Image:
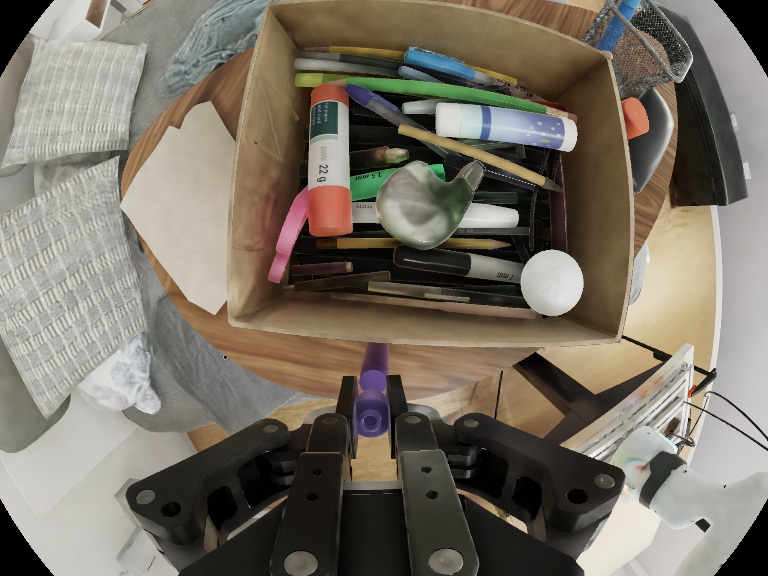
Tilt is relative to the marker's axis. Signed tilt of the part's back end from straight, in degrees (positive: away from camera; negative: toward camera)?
-11°
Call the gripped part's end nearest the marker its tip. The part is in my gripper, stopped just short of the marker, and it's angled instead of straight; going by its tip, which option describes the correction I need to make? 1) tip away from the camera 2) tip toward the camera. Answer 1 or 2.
2
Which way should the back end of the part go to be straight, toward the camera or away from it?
Away from the camera, by 11°.
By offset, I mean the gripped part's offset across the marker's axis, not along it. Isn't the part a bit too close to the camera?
No
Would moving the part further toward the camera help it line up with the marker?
Yes
